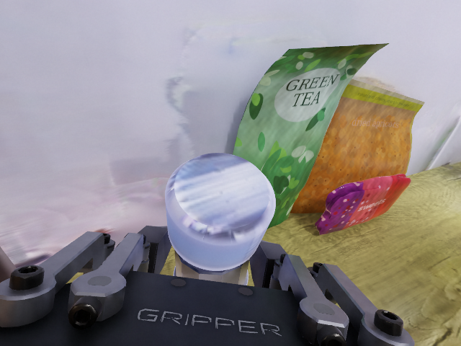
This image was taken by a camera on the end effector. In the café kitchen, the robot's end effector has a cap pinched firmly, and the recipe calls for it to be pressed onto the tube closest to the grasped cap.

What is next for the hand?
Tilt the cap's back end 4° left and 13° farther from the camera, pivoting on its bottom. Shift the cap 2 mm farther from the camera. Then push it straight on.
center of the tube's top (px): (213, 240)
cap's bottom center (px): (215, 225)
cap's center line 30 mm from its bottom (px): (221, 192)
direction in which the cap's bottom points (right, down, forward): [-0.15, 0.66, 0.73]
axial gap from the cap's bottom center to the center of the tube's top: 15 mm
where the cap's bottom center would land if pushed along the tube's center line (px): (213, 243)
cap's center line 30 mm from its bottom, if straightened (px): (218, 182)
